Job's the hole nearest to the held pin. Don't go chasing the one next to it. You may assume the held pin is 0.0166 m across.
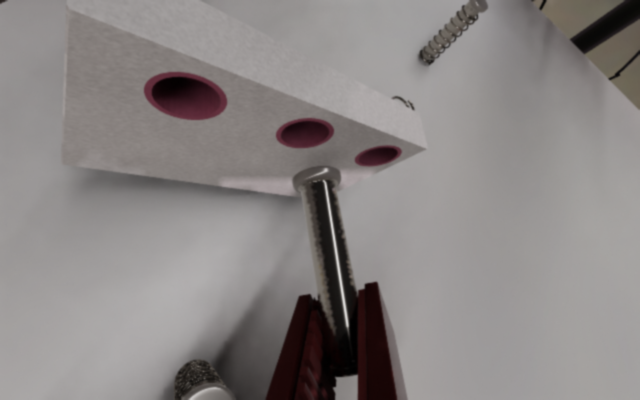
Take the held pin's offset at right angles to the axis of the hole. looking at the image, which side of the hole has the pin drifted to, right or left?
right
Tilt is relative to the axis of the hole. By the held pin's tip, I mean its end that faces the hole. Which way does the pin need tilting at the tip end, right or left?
Right
